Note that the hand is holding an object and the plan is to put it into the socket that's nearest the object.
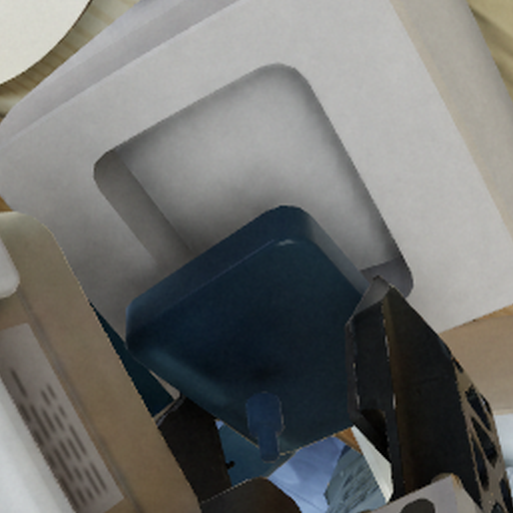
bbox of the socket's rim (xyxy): [94, 63, 413, 349]
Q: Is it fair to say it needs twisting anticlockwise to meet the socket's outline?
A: No
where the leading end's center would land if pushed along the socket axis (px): (286, 300)
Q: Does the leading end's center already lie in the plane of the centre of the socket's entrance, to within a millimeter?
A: no
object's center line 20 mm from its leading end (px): (296, 400)
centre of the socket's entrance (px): (261, 228)
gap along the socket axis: 11.5 mm
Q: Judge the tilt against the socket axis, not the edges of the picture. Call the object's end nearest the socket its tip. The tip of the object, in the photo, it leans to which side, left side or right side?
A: left
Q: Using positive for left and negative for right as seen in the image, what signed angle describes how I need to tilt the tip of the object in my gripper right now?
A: -9.7°
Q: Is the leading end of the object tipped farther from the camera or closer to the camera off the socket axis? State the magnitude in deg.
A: 6.5° closer
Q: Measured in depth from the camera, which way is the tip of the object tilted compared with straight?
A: Toward the camera
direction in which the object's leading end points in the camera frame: [-0.11, -0.75, 0.66]
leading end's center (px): (284, 331)
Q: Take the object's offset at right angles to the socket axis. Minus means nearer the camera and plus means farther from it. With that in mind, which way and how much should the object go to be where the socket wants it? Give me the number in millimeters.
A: -19.0 mm
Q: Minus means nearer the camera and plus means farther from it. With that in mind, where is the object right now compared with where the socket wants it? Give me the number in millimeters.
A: +19.0 mm
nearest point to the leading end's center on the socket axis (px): (258, 257)
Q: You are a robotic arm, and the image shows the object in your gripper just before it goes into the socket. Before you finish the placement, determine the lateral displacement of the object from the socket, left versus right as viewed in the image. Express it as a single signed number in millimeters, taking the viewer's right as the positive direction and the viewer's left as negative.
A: +7.0 mm
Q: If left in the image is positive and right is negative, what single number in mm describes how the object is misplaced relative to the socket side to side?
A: -7.0 mm
